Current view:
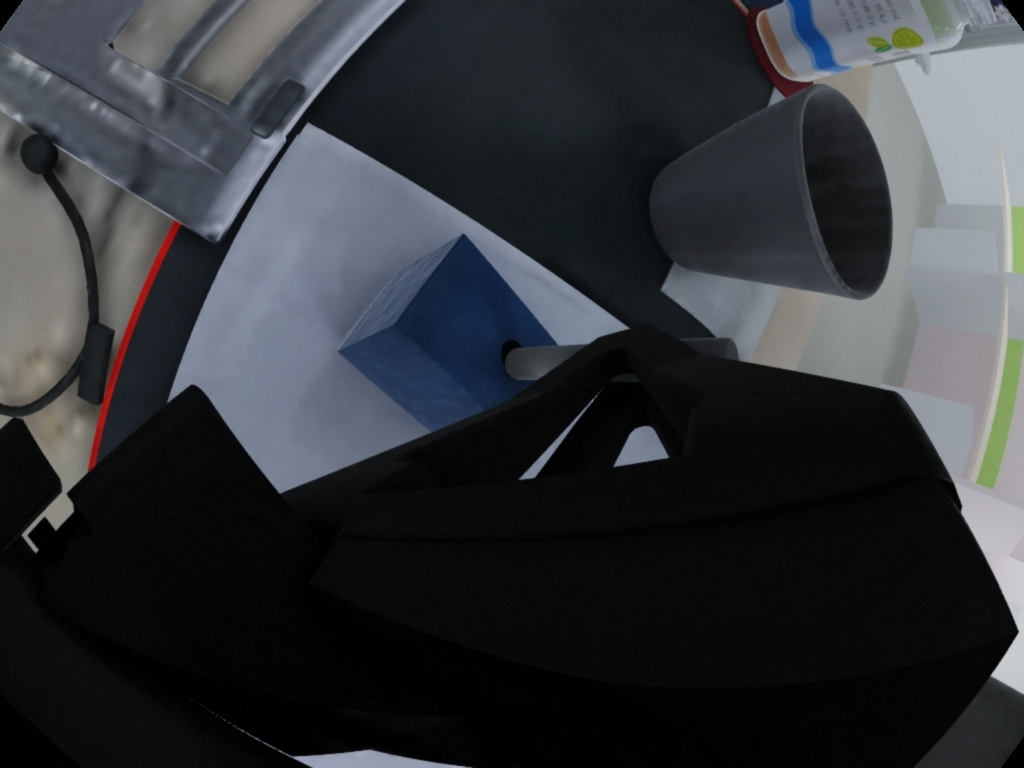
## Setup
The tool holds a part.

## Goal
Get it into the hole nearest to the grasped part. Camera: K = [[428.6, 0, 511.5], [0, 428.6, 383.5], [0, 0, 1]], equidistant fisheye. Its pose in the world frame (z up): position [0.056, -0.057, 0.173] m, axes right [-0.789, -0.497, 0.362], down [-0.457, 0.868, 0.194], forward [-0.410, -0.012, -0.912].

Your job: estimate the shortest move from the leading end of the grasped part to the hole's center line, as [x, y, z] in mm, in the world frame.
[1.0, -2.0, -0.8]

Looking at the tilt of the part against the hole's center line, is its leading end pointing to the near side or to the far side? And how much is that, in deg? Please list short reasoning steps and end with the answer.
Leading end at (515, 363)
10 mm back along its center line: (539, 363)
If it were straight, that would be at (541, 358)
The difference has a component of 2.7 px to the near side
At about 2.29 px/mm, that's 2.7 / 2.29 = 1.2 mm
Its back end leans asin(1.2 / 10) = 7° that way, so its leading end points to the far side
Final answer: far side, 7°

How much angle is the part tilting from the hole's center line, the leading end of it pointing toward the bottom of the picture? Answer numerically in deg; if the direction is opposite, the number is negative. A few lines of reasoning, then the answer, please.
Leading end at (515, 363)
10 mm back along its center line: (539, 363)
If it were straight, that would be at (541, 358)
The difference has a component of 4.2 px toward the bottom of the picture
At about 3.6 px/mm, that's 4.2 / 3.6 = 1.2 mm
Its back end leans asin(1.2 / 10) = 7° that way, so its leading end points toward the top of the picture
Final answer: -7

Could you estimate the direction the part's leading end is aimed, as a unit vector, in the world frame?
[0.21, 0.29, -0.93]

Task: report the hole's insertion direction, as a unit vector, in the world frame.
[0.22, 0.45, -0.87]

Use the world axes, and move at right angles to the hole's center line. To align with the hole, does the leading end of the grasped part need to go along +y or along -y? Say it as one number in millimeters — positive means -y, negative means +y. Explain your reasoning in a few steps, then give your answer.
Move toward the bottom of the picture ≈ -2.3 mm, along [-0.64, 0.74, 0.22]
Move to the far side ≈ 0.6 mm, along [-0.74, -0.50, -0.45]
y: -2.3 × 0.74 + 0.6 × -0.5 = -2.0 mm
Final answer: 2.0

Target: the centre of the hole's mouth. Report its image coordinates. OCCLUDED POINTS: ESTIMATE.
(513, 356)

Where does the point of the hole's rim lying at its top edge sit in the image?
(509, 339)

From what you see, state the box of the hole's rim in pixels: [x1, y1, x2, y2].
[501, 339, 525, 373]

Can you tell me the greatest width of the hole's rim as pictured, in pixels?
34 px

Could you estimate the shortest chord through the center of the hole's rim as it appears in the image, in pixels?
23 px

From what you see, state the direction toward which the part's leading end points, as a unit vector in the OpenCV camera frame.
[-0.65, -0.02, 0.76]

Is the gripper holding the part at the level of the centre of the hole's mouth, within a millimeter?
yes

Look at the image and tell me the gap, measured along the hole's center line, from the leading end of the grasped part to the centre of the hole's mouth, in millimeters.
0.8 mm

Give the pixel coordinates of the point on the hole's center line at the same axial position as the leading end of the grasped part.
(515, 355)

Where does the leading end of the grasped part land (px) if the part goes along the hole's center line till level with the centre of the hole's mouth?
(513, 364)

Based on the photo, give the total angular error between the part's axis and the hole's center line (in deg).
10°
